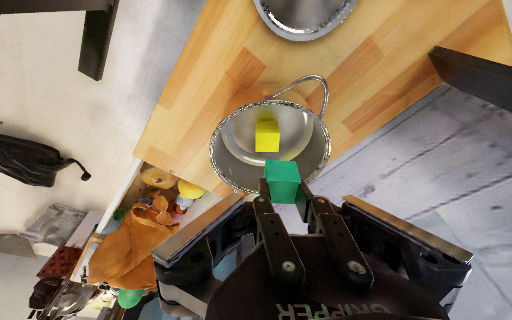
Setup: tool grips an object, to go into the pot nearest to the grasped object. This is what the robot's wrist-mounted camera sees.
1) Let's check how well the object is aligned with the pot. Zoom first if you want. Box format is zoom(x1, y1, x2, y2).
zoom(160, 10, 370, 220)
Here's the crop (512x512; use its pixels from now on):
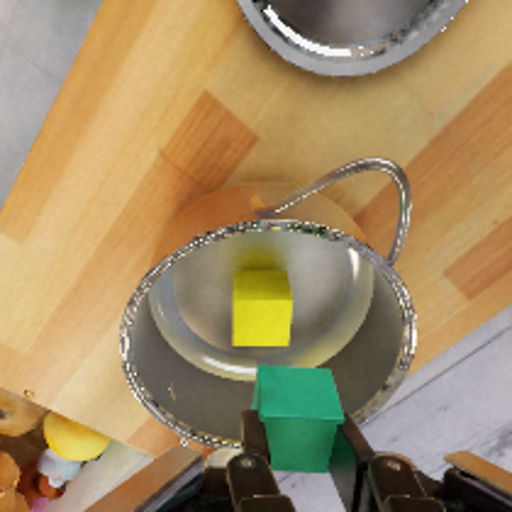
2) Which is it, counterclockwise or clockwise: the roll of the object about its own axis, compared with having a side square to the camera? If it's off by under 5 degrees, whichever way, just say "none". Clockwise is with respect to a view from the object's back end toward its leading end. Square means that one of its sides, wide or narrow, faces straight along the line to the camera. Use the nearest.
Clockwise
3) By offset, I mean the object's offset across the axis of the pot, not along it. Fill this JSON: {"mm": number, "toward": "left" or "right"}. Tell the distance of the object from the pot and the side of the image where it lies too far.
{"mm": 7.7, "toward": "right"}
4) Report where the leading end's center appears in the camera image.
(288, 393)
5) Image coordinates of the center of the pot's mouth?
(266, 360)
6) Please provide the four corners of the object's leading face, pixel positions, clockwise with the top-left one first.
(257, 363), (330, 367), (317, 421), (250, 417)
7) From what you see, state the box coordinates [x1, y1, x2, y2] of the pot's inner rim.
[129, 231, 405, 447]
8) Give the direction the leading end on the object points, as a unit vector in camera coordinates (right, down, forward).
[0.00, -0.60, 0.80]
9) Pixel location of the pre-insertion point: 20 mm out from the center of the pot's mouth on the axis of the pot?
(269, 391)
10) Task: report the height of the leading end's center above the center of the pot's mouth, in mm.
21.5
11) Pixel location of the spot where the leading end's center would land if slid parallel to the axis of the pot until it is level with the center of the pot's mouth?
(283, 360)
